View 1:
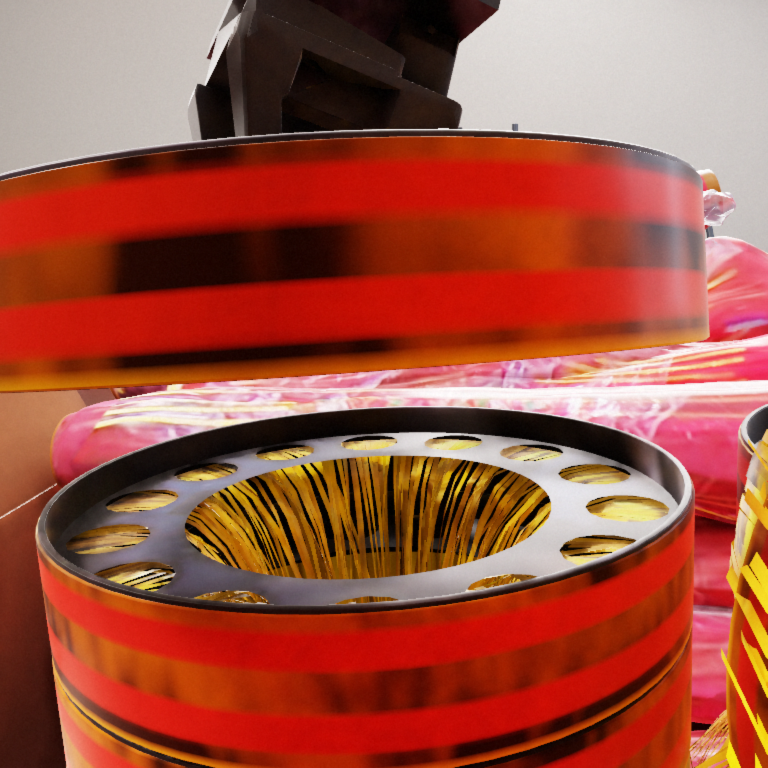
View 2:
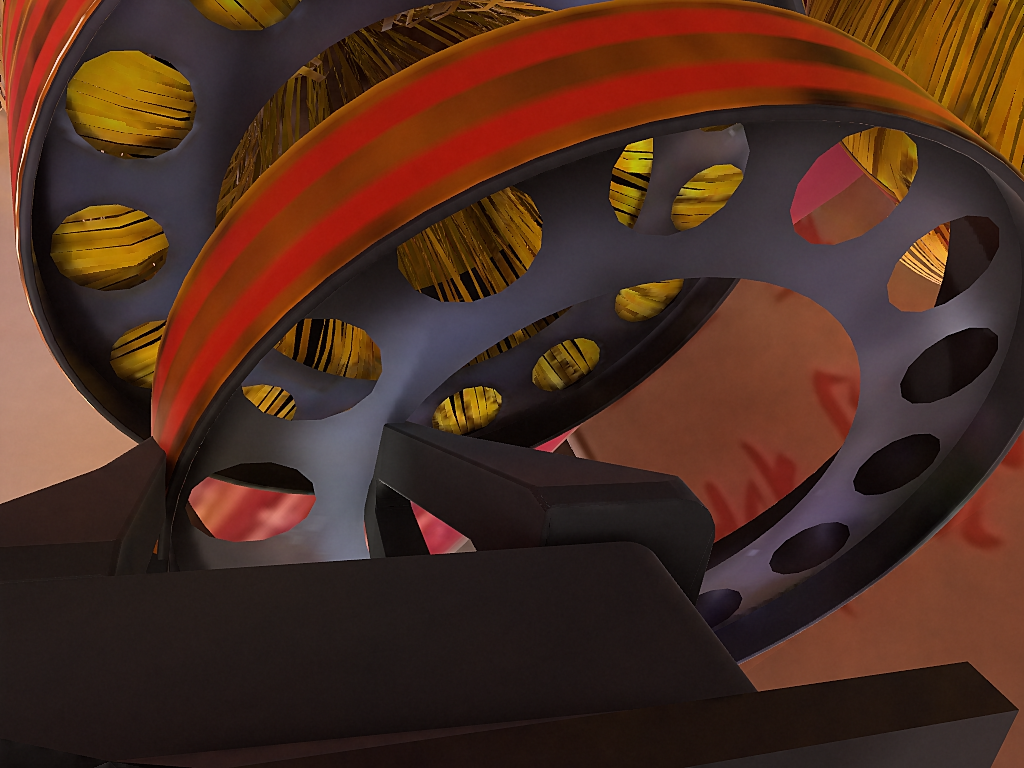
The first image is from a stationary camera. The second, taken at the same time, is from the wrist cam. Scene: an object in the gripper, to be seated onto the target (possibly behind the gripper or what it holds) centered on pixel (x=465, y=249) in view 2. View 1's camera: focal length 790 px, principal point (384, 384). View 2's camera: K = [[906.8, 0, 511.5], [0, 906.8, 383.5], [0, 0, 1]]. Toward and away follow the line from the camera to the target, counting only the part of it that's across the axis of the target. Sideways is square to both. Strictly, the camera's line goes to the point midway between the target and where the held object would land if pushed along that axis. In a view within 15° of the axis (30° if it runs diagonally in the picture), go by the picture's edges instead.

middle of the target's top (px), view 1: (366, 469)
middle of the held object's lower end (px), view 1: (331, 361)
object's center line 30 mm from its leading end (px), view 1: (322, 233)
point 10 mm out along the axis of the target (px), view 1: (364, 433)
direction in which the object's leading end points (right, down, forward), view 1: [0.07, 1.00, 0.06]
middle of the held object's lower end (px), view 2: (582, 399)
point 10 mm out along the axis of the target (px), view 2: (481, 280)
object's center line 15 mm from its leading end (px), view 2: (607, 453)
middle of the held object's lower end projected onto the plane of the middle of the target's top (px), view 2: (522, 293)
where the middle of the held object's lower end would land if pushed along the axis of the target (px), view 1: (341, 495)

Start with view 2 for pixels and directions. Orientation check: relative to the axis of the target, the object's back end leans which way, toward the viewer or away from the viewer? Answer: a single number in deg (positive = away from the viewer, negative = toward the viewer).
-6

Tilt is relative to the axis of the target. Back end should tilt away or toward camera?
away

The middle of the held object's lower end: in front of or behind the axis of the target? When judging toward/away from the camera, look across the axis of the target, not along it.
behind

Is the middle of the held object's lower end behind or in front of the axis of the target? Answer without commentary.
behind

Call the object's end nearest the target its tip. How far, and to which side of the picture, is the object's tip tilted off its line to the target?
4° to the right
